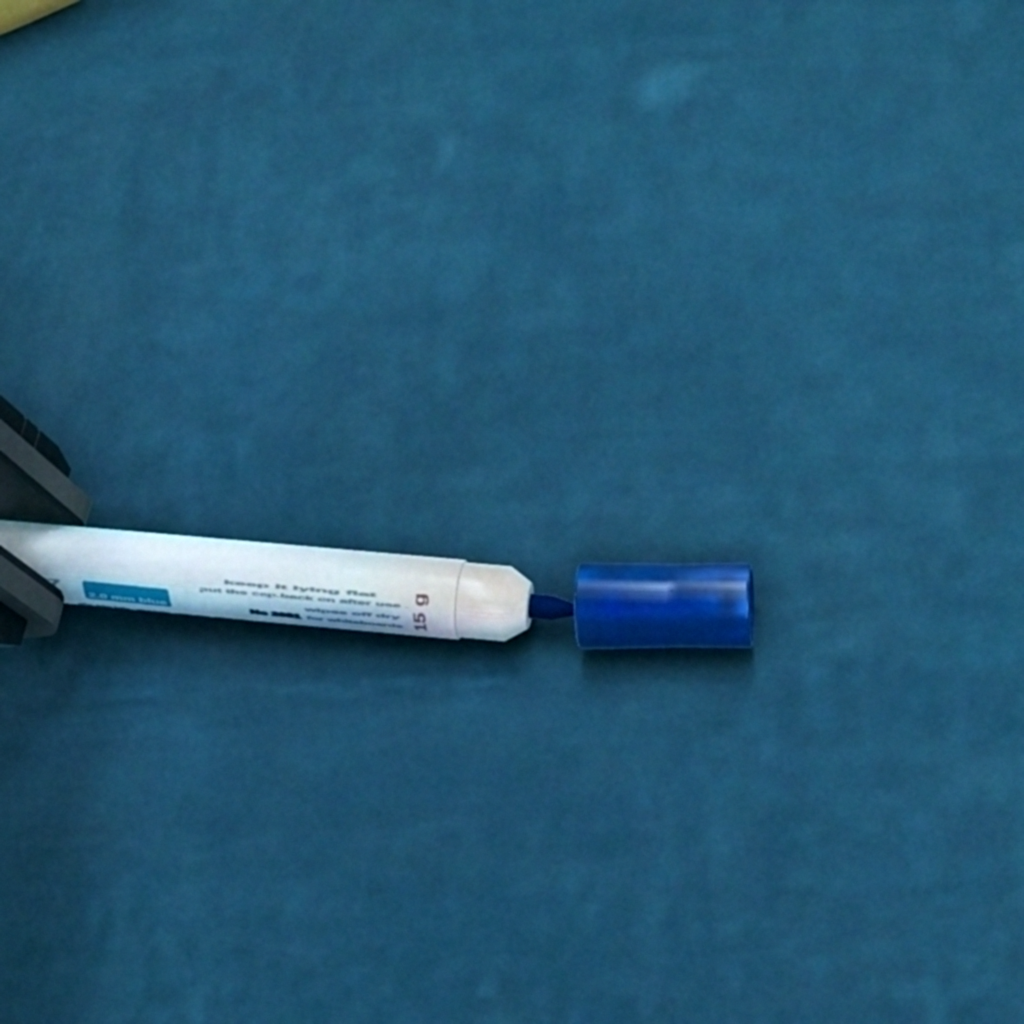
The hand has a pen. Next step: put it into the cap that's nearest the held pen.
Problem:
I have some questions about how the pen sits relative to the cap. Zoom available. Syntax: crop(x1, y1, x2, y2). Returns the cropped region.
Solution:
crop(420, 480, 640, 700)
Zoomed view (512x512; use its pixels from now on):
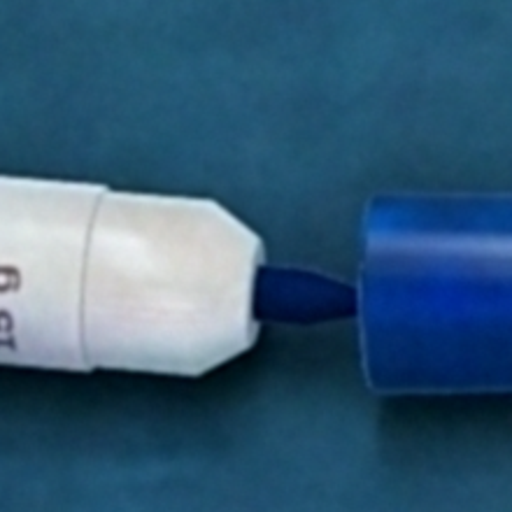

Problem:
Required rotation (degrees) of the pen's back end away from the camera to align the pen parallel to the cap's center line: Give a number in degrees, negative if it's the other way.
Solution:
+1

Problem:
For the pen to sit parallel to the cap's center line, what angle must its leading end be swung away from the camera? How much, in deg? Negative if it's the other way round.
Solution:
-1

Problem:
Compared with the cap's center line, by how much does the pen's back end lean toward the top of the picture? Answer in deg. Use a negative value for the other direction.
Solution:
+5

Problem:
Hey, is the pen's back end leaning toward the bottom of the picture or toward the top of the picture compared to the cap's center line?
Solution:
up

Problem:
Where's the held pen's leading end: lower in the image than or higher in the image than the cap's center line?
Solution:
lower
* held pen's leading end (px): (361,302)
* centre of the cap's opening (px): (373,293)
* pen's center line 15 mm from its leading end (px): (165,284)
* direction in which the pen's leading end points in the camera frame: [0.98, 0.08, -0.15]
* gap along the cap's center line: 1 mm
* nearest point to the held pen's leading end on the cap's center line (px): (361,293)
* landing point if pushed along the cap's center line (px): (372,302)
